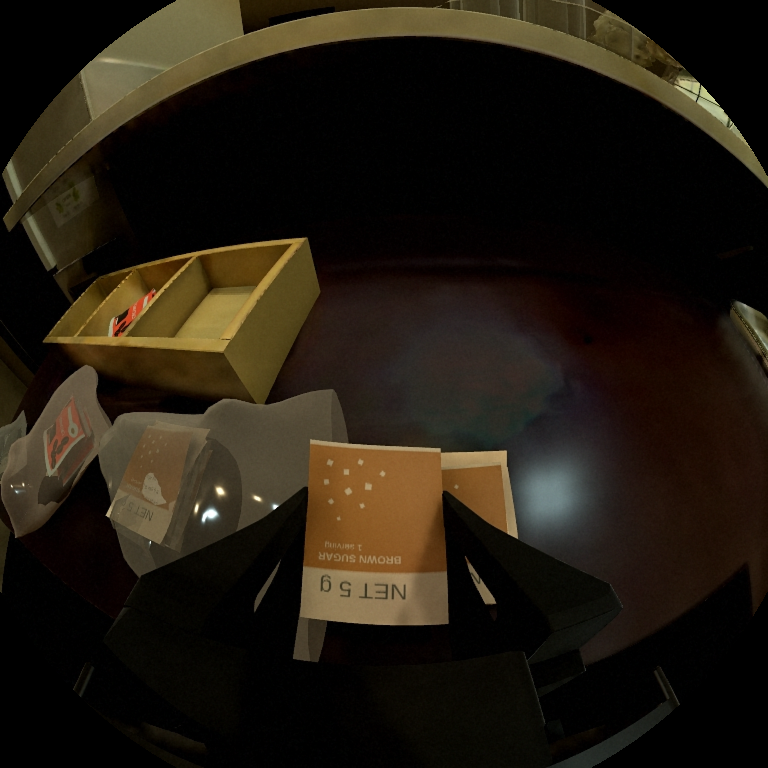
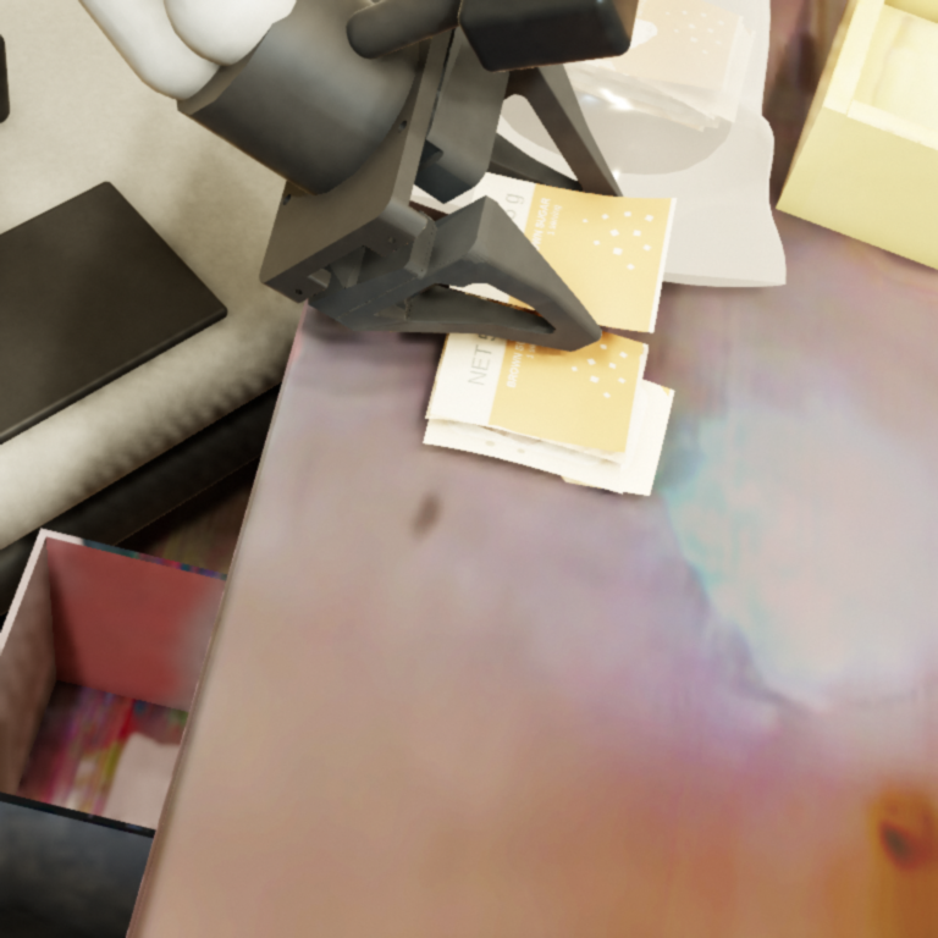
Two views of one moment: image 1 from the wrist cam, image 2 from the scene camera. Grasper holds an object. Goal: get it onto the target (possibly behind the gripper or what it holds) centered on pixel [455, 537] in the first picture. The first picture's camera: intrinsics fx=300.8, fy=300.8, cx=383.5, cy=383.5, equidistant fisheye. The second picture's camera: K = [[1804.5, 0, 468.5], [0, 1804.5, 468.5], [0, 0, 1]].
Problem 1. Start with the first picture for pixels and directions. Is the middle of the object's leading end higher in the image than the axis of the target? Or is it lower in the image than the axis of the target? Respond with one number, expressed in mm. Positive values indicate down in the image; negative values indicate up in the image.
0
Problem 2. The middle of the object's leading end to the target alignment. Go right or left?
right
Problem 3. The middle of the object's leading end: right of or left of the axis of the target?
left
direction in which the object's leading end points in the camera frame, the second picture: [-0.08, 0.48, 0.87]
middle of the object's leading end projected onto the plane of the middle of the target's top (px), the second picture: [548, 303]
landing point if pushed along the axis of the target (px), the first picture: [387, 541]
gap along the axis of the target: 22 mm
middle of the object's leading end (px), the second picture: [561, 261]
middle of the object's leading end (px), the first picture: [384, 534]
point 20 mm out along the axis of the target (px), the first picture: [464, 529]
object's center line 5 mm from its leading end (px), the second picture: [563, 252]
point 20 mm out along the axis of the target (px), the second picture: [549, 334]
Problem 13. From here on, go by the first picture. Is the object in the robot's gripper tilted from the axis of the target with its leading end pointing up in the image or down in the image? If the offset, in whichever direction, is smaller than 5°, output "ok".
ok
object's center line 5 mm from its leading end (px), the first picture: [384, 532]
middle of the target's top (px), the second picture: [537, 371]
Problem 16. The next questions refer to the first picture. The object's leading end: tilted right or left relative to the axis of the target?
left
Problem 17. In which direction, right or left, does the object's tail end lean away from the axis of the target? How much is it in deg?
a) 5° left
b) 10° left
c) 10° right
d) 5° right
d
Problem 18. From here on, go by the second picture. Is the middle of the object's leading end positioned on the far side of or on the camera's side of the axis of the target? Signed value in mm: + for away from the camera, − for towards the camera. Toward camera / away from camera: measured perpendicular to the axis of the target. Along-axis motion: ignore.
28
